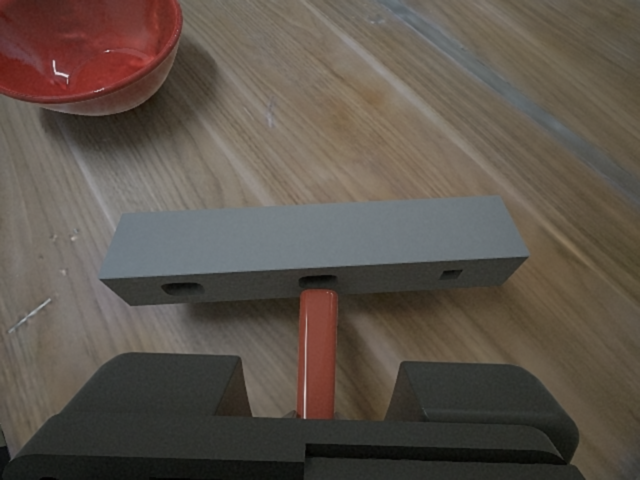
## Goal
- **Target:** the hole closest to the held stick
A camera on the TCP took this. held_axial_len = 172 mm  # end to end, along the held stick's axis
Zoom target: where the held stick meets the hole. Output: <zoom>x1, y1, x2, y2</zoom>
<zoom>230, 260, 430, 460</zoom>
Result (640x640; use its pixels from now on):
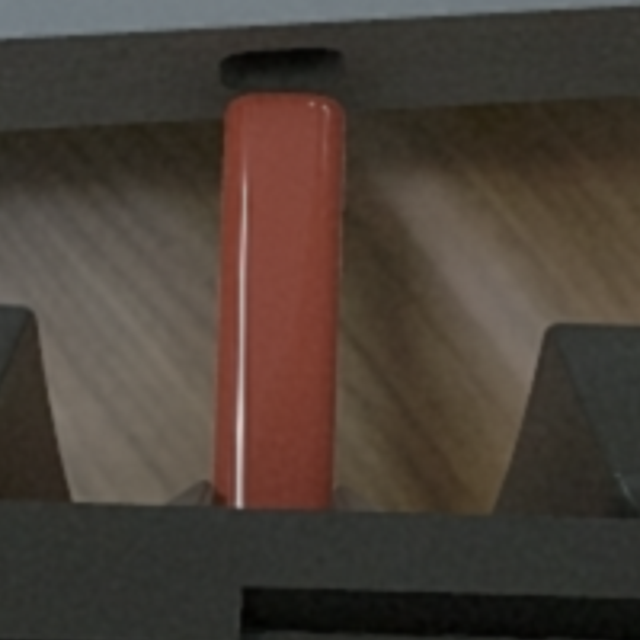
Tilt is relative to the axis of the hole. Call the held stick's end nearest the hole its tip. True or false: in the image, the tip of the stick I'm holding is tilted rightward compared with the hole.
True
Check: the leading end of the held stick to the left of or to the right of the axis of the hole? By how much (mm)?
right, 0.1 mm
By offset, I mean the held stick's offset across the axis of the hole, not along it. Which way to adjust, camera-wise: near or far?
Near.
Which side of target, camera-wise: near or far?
Far.
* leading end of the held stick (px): (285, 101)
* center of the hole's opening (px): (283, 70)
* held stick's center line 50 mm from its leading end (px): (275, 420)
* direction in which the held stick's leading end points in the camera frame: [0.03, -0.82, 0.58]
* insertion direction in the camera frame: [-0.06, -0.81, 0.58]
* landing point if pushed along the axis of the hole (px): (284, 81)
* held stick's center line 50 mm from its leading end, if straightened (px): (305, 419)
